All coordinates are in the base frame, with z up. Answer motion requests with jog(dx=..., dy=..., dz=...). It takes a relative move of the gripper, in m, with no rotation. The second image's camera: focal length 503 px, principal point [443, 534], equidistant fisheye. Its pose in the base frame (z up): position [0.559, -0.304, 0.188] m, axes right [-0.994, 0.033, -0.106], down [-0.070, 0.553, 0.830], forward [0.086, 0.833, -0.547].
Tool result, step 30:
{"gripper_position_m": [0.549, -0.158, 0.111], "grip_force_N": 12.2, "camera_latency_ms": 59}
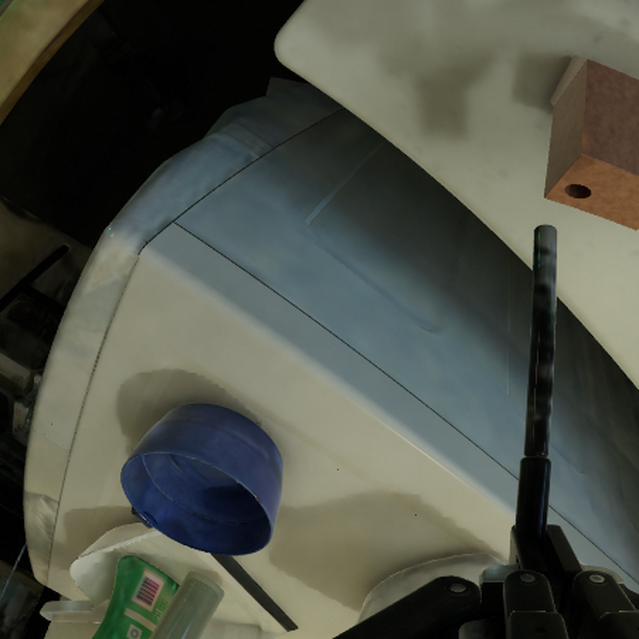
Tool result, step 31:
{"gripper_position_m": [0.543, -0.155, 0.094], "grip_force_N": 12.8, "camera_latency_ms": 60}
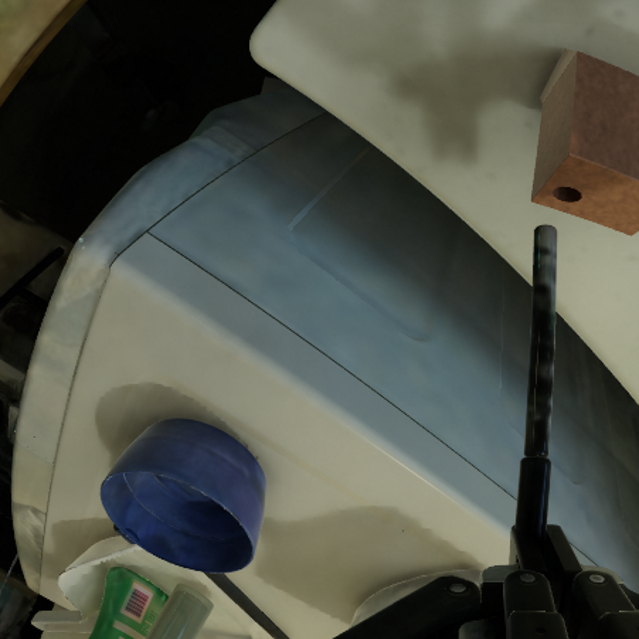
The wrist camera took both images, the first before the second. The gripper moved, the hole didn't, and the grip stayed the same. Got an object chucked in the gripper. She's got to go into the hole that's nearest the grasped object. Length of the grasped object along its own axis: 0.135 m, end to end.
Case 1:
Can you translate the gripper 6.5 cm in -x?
jog(dx=-0.065, dy=0.000, dz=0.000)
